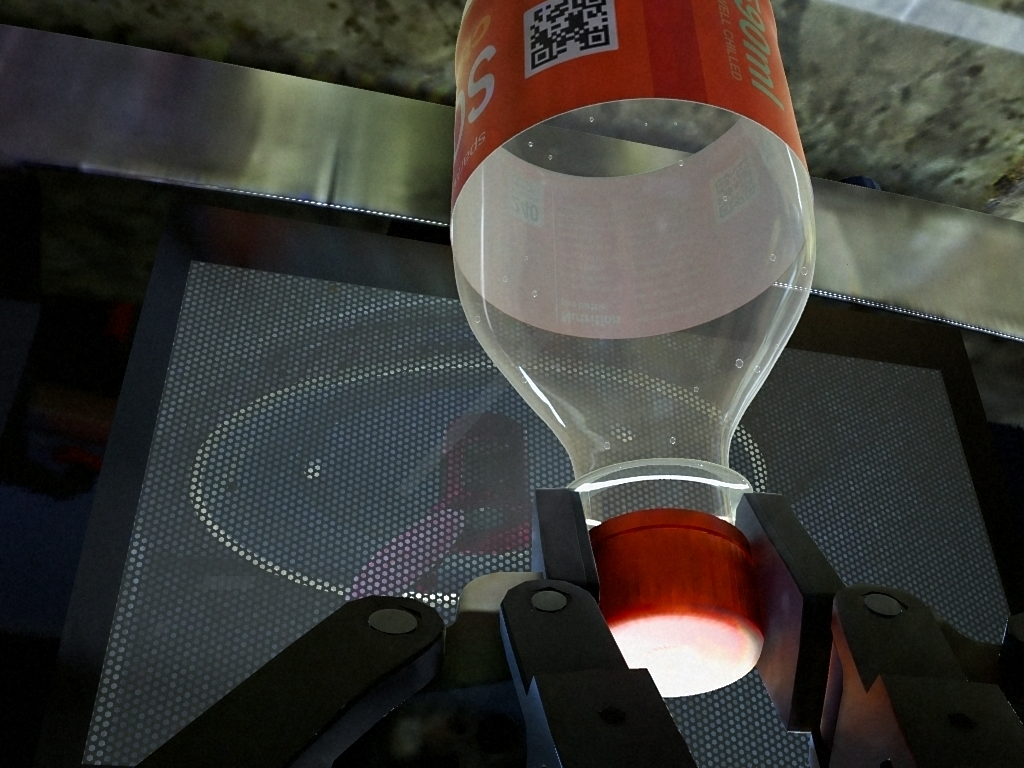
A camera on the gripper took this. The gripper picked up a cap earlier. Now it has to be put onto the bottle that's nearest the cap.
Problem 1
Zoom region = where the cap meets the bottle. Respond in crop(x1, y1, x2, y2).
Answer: crop(510, 370, 870, 730)
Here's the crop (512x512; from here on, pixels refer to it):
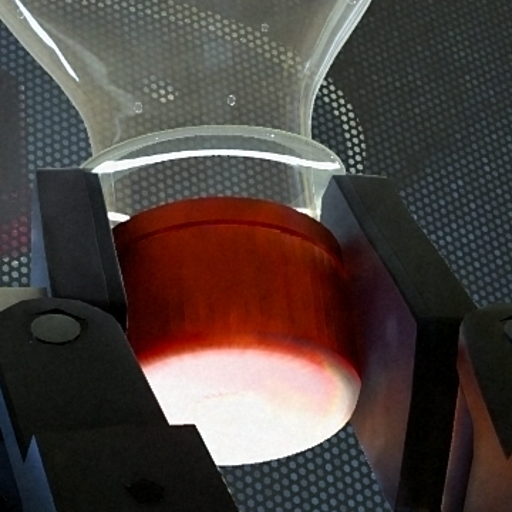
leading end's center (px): (212, 272)
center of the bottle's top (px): (205, 202)
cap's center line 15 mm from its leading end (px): (224, 392)
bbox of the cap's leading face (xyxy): [83, 196, 343, 339]
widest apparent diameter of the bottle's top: 283 px
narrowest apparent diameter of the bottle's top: 116 px
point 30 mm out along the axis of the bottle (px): (229, 460)
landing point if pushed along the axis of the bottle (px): (206, 201)

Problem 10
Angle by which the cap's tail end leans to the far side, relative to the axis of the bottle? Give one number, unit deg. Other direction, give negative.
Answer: -11

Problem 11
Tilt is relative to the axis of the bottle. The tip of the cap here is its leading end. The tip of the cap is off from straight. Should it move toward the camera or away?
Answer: toward
